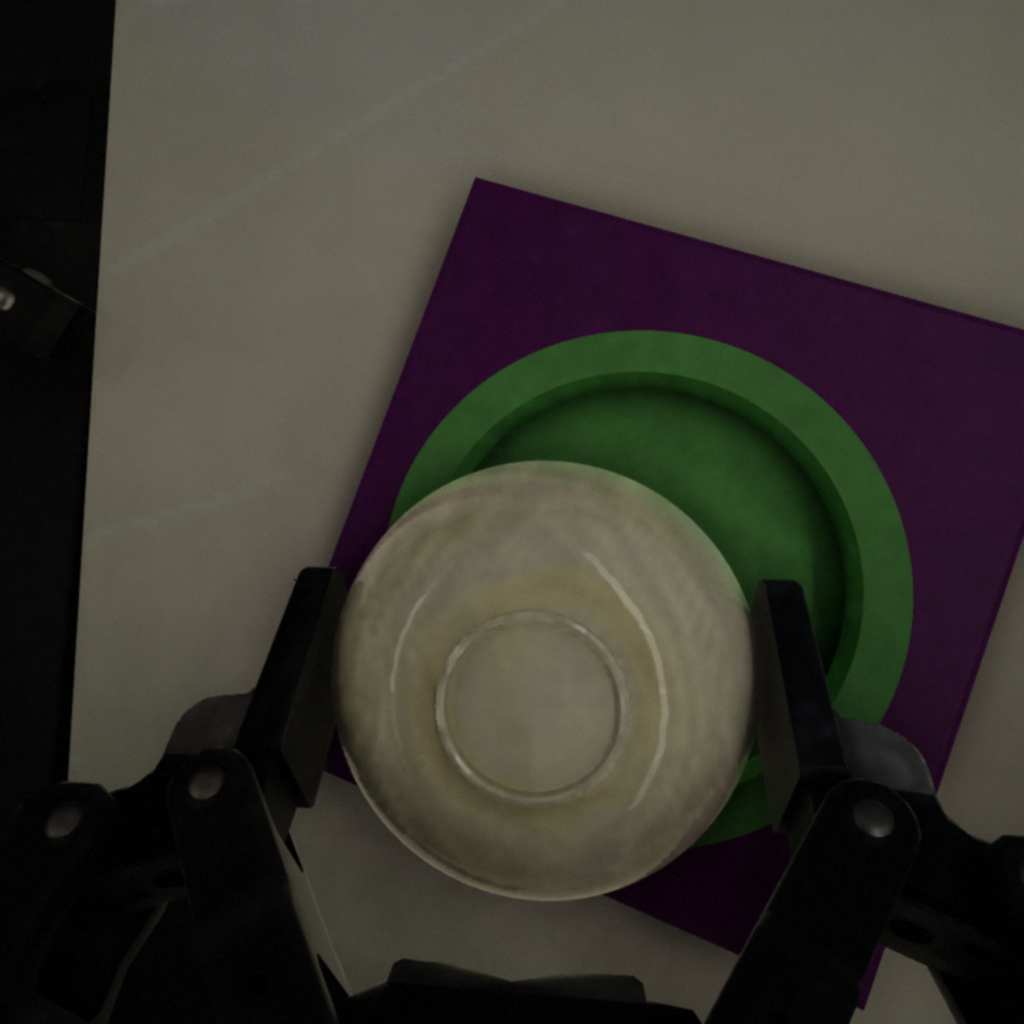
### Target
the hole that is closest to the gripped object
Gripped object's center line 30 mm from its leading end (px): [534, 695]
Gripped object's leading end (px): [543, 668]
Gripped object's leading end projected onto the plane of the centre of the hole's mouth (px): [546, 665]
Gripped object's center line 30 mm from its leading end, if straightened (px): [522, 687]
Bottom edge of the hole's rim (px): [637, 806]
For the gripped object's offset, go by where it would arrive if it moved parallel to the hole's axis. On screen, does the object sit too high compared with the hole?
No
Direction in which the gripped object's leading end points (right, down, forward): [0.09, 0.06, 0.99]
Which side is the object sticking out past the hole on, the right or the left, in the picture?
left
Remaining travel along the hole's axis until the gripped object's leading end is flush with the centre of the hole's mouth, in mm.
Unclear when looking along the axis: about 1 to 18 mm. A side view would help.
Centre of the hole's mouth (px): [633, 581]
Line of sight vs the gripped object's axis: 8 degrees
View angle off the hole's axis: 1 degree
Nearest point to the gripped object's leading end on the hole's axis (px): [634, 581]
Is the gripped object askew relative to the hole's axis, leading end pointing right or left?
Left
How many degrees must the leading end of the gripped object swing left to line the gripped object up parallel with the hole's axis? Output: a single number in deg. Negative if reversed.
-3
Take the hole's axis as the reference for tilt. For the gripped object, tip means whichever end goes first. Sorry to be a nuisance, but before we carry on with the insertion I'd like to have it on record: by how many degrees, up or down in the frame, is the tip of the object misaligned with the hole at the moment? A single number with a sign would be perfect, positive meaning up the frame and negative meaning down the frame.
+2°
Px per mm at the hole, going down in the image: 5.0
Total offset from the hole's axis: 24.3 mm
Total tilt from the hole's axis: 4 degrees
